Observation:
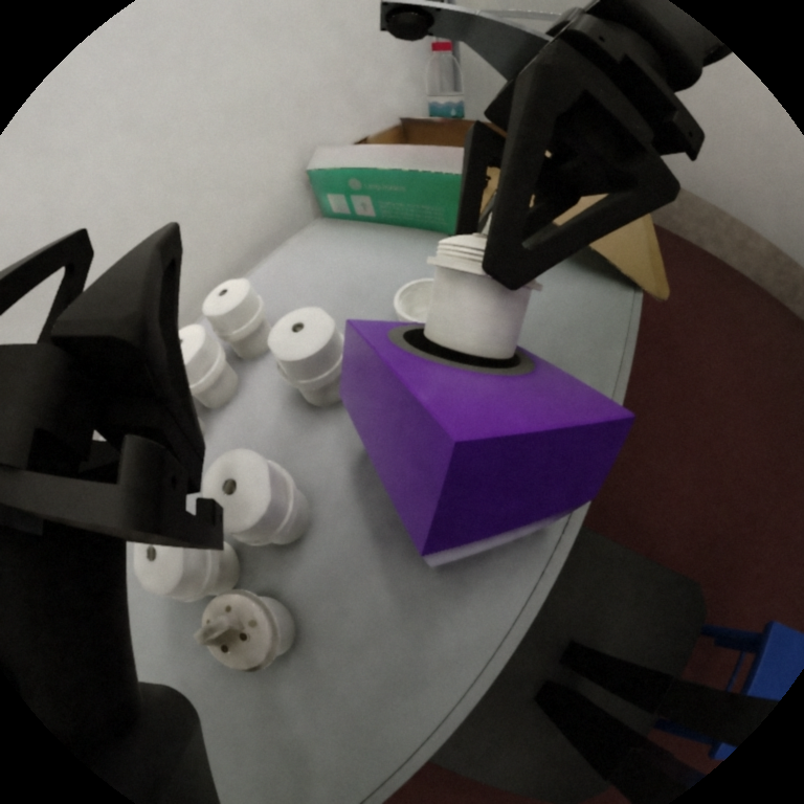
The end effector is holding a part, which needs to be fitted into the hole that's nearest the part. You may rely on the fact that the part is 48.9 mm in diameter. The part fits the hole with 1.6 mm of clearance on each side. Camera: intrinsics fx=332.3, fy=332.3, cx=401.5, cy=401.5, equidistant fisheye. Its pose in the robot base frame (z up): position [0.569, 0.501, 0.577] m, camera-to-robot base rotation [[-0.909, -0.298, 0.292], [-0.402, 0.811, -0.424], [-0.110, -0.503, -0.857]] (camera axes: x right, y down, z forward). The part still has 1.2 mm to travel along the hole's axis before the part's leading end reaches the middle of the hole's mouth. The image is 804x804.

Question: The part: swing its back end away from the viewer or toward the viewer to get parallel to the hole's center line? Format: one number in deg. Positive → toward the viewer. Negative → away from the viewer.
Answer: 2

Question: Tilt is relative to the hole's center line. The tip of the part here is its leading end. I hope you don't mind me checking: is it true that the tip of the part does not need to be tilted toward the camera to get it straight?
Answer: Yes

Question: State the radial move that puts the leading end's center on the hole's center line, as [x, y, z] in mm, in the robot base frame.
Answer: [2.3, 0.9, 0.7]
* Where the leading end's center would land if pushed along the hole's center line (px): (468, 346)
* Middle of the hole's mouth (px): (462, 345)

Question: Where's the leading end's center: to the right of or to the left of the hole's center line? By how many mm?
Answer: Right, 2.5 mm
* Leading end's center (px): (468, 343)
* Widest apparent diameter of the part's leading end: 92 px
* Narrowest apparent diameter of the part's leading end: 19 px

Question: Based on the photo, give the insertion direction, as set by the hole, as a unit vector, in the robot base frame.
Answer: [0.00, 0.60, -0.80]
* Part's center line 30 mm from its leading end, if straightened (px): (483, 276)
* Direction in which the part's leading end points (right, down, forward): [-0.17, 0.89, 0.41]

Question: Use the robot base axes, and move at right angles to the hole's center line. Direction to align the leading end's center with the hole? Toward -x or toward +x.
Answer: +x
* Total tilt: 2°
